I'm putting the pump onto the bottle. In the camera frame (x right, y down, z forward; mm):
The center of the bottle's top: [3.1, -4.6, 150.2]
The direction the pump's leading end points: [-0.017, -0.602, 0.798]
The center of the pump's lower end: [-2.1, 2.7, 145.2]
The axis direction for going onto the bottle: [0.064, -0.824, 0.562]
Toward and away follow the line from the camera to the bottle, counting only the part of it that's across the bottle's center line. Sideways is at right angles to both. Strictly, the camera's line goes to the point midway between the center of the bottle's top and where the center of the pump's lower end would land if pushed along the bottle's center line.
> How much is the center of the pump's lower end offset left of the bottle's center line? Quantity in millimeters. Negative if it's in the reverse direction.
4.6
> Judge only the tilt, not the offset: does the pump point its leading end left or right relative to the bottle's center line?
Left
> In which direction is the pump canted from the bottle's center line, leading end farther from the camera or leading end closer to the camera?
Farther
